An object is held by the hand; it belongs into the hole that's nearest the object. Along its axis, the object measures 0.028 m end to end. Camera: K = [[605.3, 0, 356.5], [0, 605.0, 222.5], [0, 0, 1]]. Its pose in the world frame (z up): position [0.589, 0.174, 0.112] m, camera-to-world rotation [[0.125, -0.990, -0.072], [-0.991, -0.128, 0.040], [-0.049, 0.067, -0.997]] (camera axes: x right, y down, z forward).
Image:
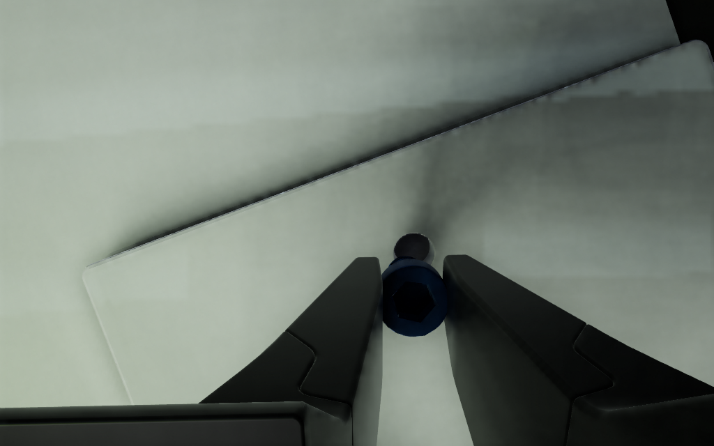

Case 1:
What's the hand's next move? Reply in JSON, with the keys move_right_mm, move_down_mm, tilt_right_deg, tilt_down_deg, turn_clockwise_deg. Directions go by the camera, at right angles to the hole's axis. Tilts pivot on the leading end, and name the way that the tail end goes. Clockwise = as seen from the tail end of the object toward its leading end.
{"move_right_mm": 2.1, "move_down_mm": -4.1, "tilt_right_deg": -1, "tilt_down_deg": -1, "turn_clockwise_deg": 0}

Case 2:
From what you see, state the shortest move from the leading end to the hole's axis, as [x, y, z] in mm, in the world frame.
[4.3, -1.6, 0.0]

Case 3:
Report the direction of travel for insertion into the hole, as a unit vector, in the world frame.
[0.00, 0.00, -1.00]

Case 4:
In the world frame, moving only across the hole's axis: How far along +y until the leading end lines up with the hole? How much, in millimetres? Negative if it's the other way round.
-1.6

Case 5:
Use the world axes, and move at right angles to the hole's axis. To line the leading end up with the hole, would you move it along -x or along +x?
+x

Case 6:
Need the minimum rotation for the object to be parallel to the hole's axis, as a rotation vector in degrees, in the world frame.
[-1, 1, 0]
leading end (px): (405, 273)
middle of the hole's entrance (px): (414, 253)
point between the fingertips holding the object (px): (403, 283)
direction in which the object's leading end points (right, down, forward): [0.03, -0.09, 1.00]
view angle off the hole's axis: 7°
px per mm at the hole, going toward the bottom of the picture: 4.4
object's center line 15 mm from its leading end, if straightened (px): (407, 285)
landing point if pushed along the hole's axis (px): (404, 270)
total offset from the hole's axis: 4.6 mm
